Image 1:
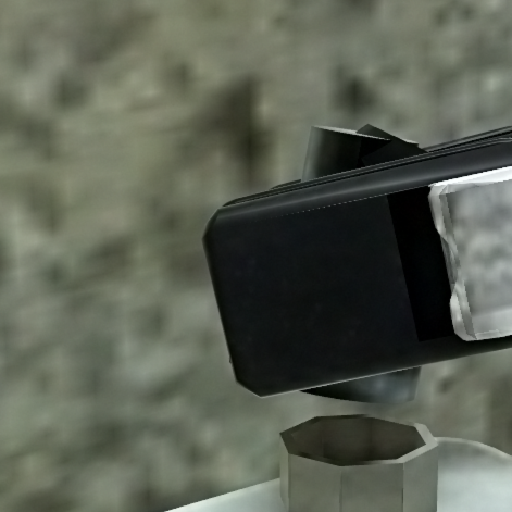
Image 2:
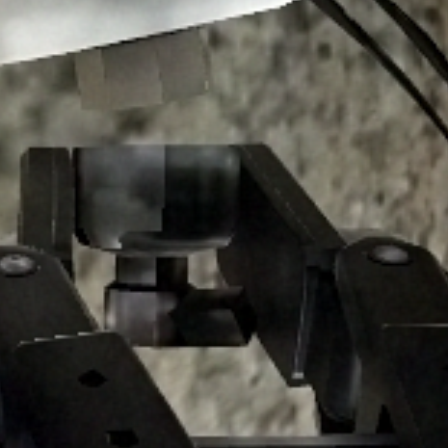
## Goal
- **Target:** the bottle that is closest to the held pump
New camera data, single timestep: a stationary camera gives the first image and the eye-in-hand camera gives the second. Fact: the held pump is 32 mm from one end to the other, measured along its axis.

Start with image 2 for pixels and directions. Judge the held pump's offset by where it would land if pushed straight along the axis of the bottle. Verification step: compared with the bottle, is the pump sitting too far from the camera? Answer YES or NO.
YES
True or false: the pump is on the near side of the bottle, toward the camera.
False
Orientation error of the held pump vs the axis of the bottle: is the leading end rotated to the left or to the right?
Right
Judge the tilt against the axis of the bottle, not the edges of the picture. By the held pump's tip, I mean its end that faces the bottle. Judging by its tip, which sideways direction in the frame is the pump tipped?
Right
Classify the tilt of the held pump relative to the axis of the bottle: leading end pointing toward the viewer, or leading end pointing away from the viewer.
Away
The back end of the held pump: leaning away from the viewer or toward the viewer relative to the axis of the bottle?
Toward
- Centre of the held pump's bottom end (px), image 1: [320, 381]
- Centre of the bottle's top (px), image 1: [357, 439]
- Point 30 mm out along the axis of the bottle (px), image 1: [360, 201]
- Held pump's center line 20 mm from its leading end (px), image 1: [348, 219]
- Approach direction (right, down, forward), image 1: [0.05, 0.93, 0.36]
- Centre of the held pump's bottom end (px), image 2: [155, 144]
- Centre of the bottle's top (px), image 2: [148, 98]
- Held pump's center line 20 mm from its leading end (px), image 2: [151, 274]
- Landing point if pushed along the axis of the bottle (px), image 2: [148, 94]
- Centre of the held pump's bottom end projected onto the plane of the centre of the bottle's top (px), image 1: [320, 439]
